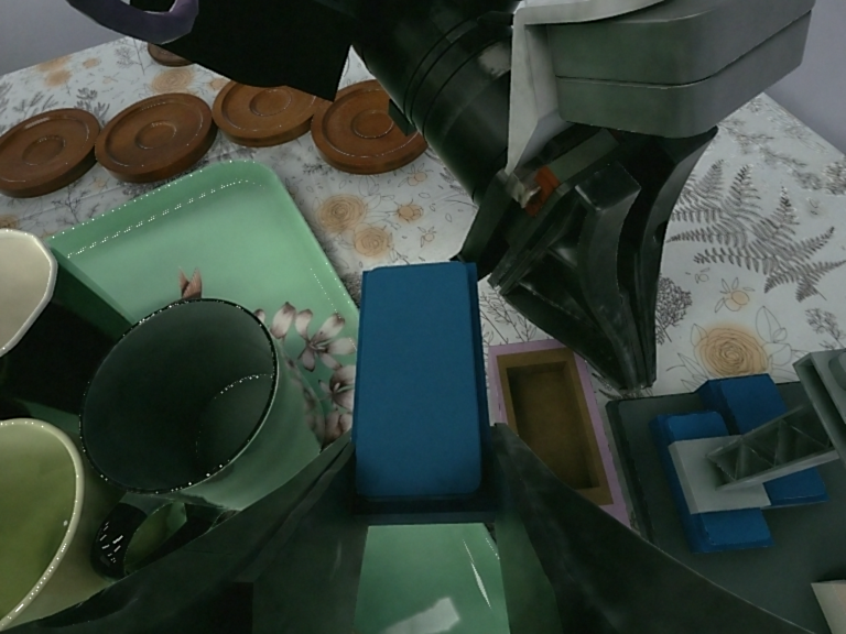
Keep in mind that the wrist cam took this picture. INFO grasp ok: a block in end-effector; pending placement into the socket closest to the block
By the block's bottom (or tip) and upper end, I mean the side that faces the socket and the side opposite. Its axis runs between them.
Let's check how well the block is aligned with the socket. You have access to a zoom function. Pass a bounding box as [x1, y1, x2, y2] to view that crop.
[240, 114, 760, 634]
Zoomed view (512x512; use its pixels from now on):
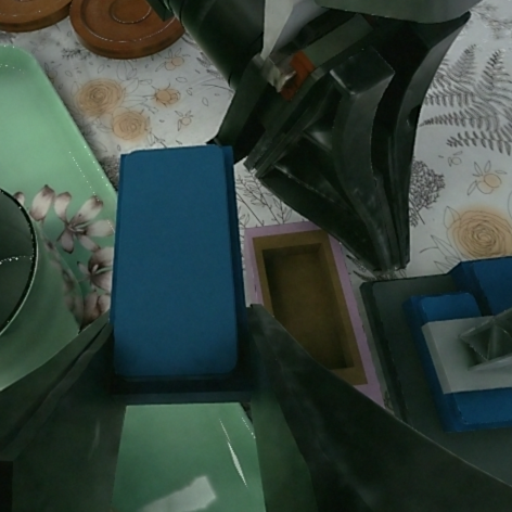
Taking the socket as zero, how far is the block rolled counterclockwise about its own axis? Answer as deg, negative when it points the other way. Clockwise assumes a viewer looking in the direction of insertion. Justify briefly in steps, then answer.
Across its bottom, its midline runs from (128, 283) to (240, 278)
Matched to the socket, that would run from (128, 287) to (240, 274)
So it's rolled about 4° clockwise
Final answer: -4
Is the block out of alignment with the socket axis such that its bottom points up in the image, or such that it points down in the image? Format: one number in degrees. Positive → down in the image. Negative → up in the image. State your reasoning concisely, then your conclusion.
Bottom at (184, 281)
20 mm back along its center line: (176, 252)
If it were straight, that would be at (176, 254)
The difference has a component of 2.0 px up in the image
At about 3.8 px/mm, that's 2.0 / 3.8 = 0.5 mm
Its upper end leans asin(0.5 / 20) = 1° that way, so its bottom points down in the image
Final answer: 1
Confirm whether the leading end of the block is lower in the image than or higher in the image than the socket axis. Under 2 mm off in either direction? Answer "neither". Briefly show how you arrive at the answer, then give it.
Bottom at (184, 281), socket at (304, 304)
Gap along the axis ≈ 114.9 mm
Pushed straight in, it lands at (205, 356)
Its miss has a component of 49.8 px down in the image
Scale that way ≈ 1.99 px/mm
Offset = 49.8 / 1.99 = 25.0 mm
Final answer: Lower
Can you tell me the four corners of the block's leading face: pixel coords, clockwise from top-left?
(133, 189), (232, 182), (251, 402), (122, 405)
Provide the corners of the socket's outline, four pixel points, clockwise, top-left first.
(261, 249), (322, 242), (354, 367), (284, 374)
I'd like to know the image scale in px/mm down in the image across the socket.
1.9
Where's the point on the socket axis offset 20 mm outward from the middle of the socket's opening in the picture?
(310, 292)
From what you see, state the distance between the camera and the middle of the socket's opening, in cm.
25.1 cm
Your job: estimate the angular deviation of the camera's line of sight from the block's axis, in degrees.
21°
